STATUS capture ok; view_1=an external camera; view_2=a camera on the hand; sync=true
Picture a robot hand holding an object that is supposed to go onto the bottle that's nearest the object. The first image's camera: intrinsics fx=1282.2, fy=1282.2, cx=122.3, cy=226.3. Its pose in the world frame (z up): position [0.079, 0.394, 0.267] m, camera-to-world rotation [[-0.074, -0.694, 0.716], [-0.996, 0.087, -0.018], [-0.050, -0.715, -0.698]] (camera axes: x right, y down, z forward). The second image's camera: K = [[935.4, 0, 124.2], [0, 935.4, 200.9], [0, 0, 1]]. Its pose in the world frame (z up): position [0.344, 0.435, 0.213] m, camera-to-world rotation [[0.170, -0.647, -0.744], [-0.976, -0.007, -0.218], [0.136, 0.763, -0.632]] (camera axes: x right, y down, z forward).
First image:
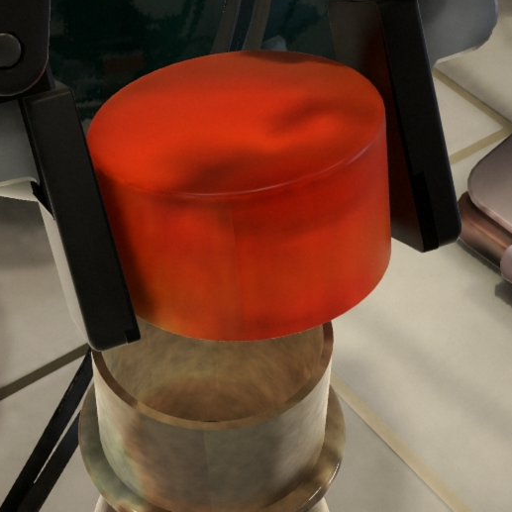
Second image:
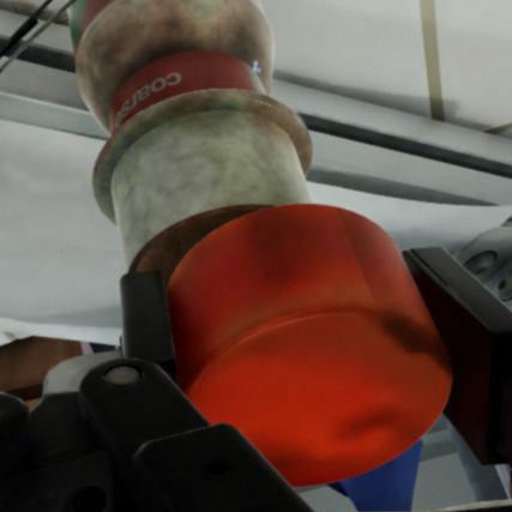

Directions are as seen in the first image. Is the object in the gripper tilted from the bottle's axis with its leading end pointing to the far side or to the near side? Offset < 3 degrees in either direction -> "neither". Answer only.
Near side
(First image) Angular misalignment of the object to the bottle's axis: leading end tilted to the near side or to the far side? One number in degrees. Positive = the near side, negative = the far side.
10.7
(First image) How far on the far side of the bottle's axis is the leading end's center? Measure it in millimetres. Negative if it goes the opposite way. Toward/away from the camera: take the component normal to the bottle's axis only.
7
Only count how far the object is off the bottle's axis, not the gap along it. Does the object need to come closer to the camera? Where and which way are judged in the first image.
Yes.
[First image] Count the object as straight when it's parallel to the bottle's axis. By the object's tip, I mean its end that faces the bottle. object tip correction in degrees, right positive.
-6.6
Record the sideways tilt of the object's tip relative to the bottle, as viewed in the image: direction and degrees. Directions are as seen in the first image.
Right, 6.6°
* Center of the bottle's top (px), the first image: x=210, y=331
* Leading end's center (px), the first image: x=249, y=255
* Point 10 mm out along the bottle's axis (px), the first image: x=210, y=288
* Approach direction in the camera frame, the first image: [0.05, 0.71, 0.70]
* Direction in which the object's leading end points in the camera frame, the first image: [0.15, 0.83, 0.54]
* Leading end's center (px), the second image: x=283, y=297
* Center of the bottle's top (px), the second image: x=227, y=269
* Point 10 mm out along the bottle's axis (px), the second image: x=238, y=314
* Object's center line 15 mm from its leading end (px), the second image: x=303, y=361
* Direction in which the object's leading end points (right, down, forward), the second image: [-0.08, -0.62, 0.78]
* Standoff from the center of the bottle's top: 10 mm
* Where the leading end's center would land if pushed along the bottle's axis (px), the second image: x=269, y=250
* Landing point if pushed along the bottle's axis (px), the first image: x=248, y=300
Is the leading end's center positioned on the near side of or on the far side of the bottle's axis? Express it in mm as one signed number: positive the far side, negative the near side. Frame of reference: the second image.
-2
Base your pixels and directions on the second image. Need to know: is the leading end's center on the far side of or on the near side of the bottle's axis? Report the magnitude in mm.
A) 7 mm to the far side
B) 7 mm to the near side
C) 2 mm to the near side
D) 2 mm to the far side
C
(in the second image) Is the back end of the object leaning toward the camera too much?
Yes
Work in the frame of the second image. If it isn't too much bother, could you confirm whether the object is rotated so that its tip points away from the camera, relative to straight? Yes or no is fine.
Yes
